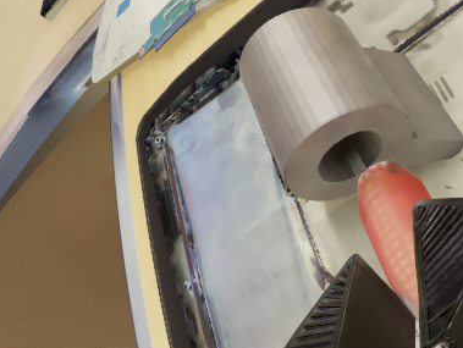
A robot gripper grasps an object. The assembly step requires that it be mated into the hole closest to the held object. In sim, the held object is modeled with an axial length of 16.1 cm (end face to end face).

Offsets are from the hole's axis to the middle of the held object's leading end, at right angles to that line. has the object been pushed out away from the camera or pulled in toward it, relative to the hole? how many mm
pulled in toward the camera, 1 mm
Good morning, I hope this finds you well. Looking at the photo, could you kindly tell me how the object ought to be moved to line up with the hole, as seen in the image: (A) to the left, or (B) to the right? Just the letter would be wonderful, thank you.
A
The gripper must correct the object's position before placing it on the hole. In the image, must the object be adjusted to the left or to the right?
To the left
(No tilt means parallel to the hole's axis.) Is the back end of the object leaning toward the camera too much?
Yes
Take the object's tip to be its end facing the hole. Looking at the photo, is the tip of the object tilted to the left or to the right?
To the right.
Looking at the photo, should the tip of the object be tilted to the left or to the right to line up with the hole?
To the left.
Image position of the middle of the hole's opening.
[351, 157]
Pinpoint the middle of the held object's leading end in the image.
[376, 173]
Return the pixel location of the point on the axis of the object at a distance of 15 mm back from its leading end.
[394, 209]
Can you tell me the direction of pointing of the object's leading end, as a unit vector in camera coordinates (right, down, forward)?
[-0.38, -0.71, 0.59]
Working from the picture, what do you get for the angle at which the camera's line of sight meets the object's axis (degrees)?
56
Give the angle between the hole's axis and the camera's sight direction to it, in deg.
57
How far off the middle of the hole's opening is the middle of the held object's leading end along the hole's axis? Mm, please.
11 mm
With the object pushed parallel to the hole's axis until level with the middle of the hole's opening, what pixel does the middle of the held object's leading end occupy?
[362, 149]
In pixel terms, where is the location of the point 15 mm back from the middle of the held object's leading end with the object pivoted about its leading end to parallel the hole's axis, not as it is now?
[396, 210]
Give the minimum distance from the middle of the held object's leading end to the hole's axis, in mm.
5
